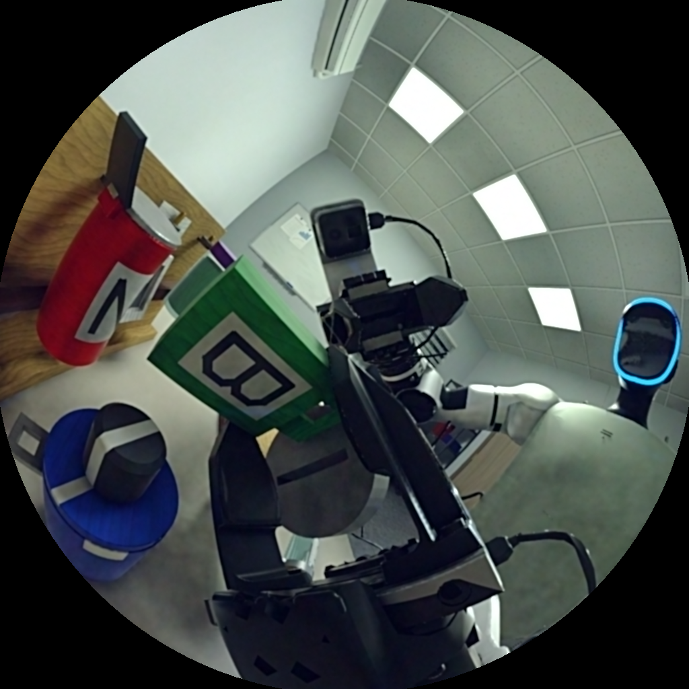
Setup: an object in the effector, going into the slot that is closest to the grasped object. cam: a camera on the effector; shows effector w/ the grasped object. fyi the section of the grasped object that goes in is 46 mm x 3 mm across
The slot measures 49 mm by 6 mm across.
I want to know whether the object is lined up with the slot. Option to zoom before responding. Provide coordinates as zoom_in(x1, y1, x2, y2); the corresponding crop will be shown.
zoom_in(130, 130, 560, 560)
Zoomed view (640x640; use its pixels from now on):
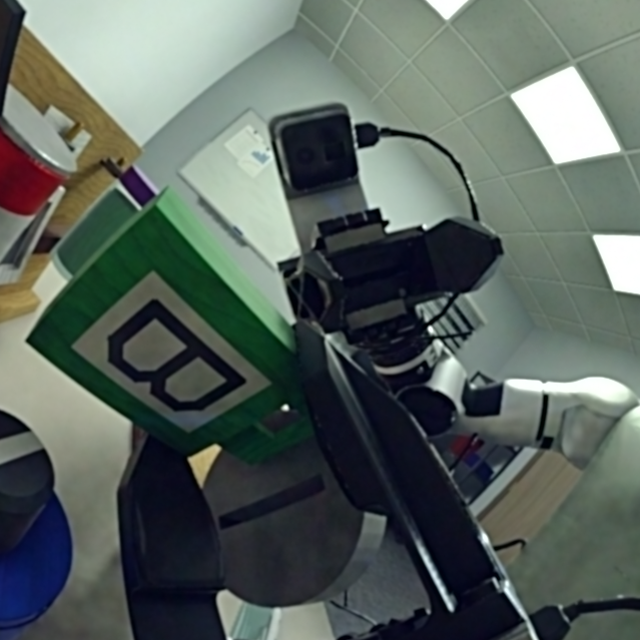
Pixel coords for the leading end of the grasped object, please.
(302, 436)
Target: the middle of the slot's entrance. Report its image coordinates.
(266, 505)
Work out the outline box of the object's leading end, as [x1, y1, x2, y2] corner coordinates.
[250, 401, 362, 466]
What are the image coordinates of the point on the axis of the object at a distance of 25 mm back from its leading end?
(257, 401)
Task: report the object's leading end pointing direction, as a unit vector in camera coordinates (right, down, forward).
[0.51, 0.63, 0.59]
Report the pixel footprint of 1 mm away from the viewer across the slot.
2.2
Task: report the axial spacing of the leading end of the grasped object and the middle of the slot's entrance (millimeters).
6
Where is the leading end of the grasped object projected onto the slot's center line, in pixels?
(256, 502)
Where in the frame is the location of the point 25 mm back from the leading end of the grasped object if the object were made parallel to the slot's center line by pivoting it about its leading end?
(255, 410)
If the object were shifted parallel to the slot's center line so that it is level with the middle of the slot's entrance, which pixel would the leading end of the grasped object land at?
(311, 441)
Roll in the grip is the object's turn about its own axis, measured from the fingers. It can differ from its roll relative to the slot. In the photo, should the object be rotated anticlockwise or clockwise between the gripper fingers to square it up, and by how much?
It should be rotated 2.3° anticlockwise between the fingers.
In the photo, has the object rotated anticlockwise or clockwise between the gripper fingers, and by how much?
It has rotated 2.3° clockwise between the fingers.
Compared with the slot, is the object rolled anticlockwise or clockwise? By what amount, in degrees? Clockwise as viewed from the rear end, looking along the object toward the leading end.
2.2° anticlockwise
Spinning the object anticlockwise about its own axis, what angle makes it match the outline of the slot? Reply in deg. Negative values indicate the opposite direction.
-2.2
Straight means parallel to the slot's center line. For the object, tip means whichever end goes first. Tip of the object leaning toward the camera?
Yes
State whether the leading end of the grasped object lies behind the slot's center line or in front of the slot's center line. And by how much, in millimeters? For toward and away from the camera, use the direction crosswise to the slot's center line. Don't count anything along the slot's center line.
9 mm in front
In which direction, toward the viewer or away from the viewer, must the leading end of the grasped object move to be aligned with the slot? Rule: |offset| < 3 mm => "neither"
Away
